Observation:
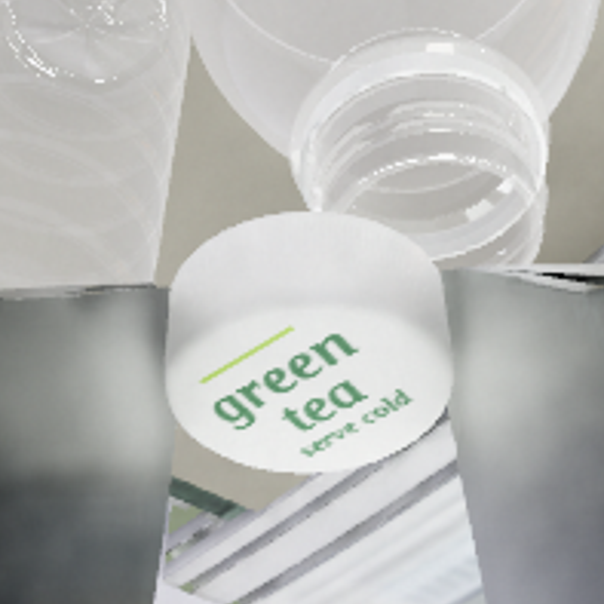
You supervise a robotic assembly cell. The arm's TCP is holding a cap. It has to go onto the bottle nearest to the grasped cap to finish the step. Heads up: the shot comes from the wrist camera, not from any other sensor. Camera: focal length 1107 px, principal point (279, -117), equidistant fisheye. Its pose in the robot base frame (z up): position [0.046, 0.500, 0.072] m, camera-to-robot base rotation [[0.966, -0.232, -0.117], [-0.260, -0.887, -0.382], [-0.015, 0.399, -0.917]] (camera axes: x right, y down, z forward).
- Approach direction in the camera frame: [0.02, -0.40, 0.92]
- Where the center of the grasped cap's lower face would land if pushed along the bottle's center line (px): (306, 279)
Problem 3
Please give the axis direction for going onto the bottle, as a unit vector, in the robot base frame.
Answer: [0.00, 0.00, -1.00]
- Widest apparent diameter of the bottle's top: 223 px
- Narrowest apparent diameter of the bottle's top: 161 px
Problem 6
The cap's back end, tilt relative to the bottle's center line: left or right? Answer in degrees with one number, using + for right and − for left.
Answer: +1
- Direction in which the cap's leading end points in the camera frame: [-0.01, -0.42, 0.91]
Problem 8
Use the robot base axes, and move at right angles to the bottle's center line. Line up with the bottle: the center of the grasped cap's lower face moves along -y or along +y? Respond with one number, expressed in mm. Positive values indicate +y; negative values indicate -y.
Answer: +2.1
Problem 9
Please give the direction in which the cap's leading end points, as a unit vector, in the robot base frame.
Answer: [-0.02, 0.03, -1.00]
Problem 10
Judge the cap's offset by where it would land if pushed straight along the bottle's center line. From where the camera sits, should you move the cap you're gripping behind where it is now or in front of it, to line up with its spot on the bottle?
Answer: In front
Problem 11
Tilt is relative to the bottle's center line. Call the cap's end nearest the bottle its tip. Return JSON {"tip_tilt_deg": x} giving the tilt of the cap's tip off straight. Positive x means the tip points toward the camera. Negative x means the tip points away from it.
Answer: {"tip_tilt_deg": 2}
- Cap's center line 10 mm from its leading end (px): (309, 380)
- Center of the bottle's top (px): (434, 240)
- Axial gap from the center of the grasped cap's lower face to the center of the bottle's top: 5.1 mm
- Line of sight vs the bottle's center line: 43°
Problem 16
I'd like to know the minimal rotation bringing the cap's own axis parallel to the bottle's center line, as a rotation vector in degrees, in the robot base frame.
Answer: [-2, -1, 0]
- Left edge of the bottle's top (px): (321, 249)
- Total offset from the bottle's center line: 15.3 mm
